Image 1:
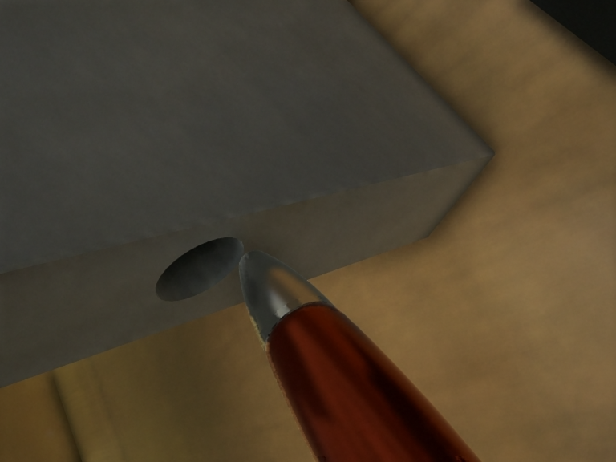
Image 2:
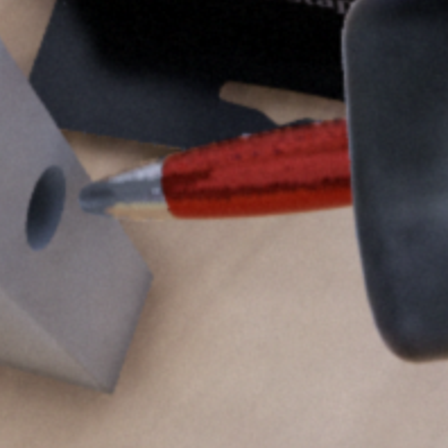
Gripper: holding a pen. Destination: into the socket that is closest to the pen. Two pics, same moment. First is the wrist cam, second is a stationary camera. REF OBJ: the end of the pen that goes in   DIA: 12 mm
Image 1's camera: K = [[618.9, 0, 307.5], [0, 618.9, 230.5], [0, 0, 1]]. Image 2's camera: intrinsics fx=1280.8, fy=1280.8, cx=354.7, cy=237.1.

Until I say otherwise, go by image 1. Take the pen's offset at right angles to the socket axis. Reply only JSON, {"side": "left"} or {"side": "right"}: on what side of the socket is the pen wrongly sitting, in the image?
{"side": "right"}
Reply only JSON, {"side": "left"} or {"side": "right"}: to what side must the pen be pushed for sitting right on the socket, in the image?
{"side": "left"}
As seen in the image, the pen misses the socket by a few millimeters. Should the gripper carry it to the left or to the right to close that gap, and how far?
To the left, 6.2 mm
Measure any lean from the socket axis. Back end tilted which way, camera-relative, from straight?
Toward the camera.
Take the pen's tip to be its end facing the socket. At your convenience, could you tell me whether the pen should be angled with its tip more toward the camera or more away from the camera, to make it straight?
Toward
